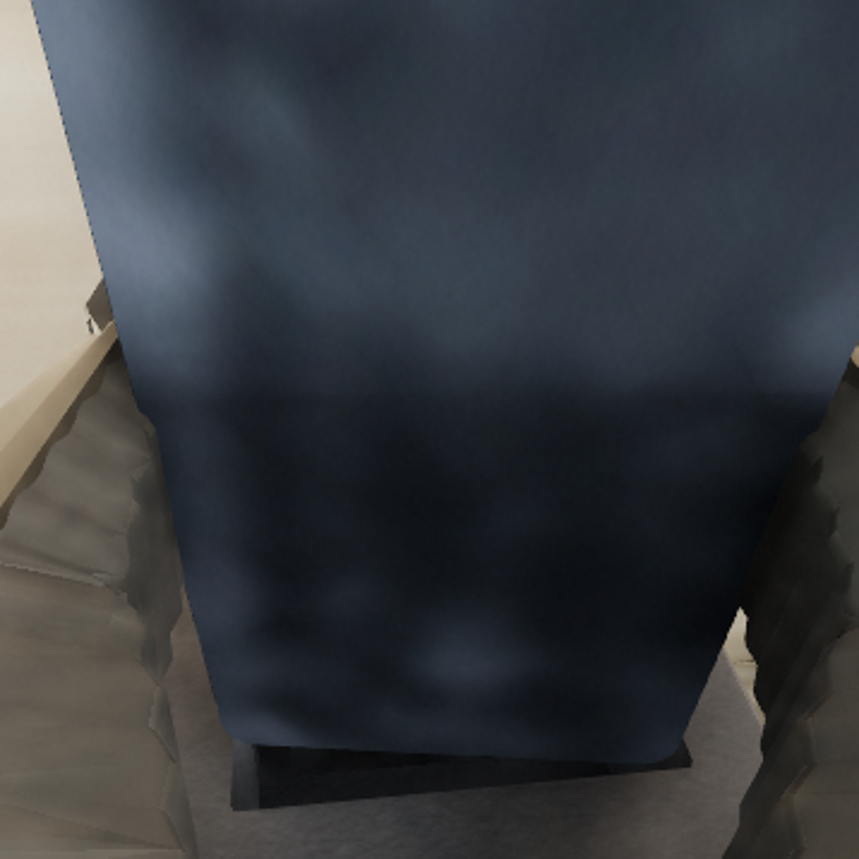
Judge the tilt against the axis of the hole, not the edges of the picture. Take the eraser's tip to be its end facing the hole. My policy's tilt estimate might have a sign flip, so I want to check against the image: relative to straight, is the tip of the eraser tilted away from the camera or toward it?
The tip is tilted away from the camera.
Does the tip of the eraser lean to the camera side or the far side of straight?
It leans to the far side, by 4°.
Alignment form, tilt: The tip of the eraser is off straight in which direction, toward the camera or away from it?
The tip is off straight by 4° away from the camera.
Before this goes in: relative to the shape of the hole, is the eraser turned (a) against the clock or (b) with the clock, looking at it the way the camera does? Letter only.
b
